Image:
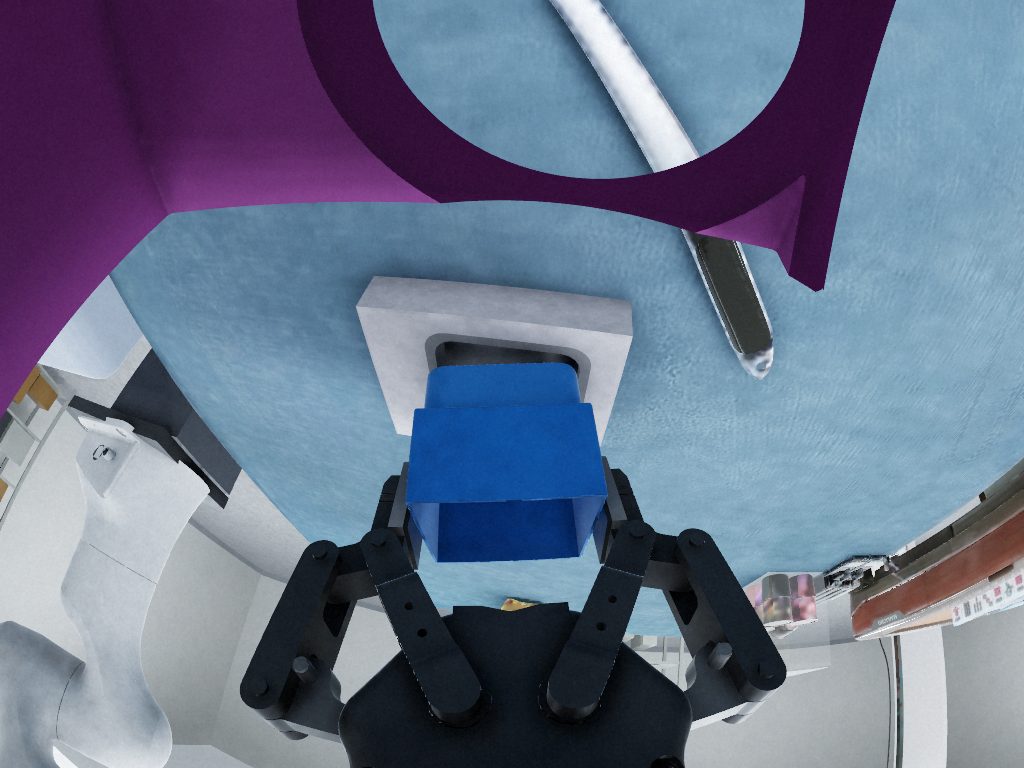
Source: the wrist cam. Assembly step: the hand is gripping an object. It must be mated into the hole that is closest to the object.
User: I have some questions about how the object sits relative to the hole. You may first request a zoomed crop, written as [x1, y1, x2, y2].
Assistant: [320, 280, 660, 620]
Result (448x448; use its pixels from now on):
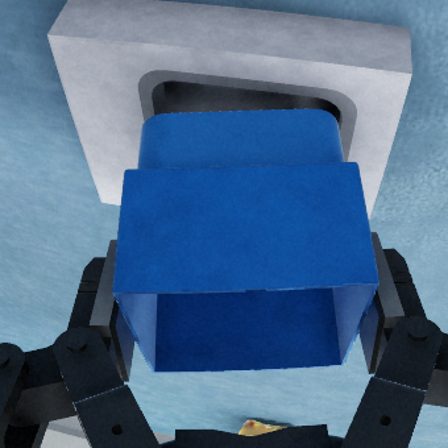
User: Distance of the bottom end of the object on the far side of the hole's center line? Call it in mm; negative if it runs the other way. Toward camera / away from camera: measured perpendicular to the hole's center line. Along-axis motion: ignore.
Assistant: -3
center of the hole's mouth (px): (245, 151)
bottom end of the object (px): (240, 171)
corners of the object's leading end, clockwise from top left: (137, 113), (340, 106), (322, 216), (161, 221)
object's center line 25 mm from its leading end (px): (243, 237)
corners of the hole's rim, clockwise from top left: (148, 78), (345, 101), (325, 211), (168, 190)
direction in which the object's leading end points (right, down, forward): [-0.04, -0.76, 0.64]
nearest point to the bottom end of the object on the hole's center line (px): (240, 176)
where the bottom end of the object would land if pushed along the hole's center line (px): (245, 146)
